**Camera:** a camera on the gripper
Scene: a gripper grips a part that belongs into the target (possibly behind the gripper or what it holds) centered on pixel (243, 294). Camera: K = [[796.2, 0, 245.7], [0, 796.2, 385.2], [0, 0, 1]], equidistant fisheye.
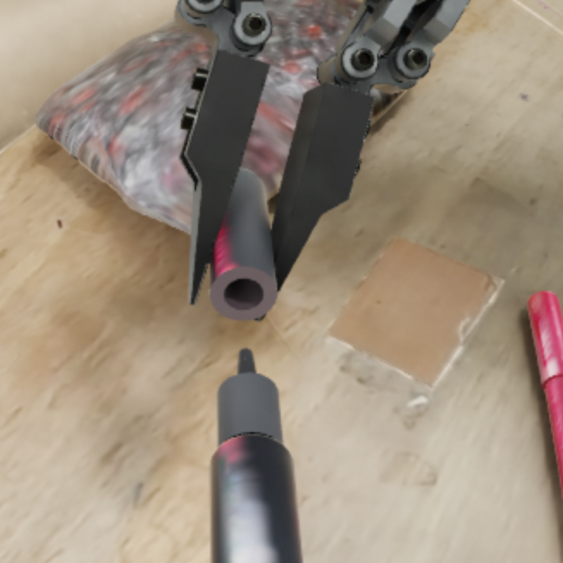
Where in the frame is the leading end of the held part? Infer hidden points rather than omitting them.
(245, 352)
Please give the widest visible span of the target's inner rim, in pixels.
40
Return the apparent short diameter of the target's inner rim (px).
32
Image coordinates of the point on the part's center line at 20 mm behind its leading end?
(249, 424)
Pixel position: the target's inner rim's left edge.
(223, 295)
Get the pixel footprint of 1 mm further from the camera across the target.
3.5
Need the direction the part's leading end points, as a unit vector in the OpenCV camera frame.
[-0.03, -0.68, 0.73]
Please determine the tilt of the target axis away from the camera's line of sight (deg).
37
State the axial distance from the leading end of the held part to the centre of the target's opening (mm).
25.1
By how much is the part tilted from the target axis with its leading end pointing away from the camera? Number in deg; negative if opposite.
+1
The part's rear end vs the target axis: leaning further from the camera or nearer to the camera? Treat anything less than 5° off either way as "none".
none
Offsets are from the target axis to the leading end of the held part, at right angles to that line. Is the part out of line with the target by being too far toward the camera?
Yes
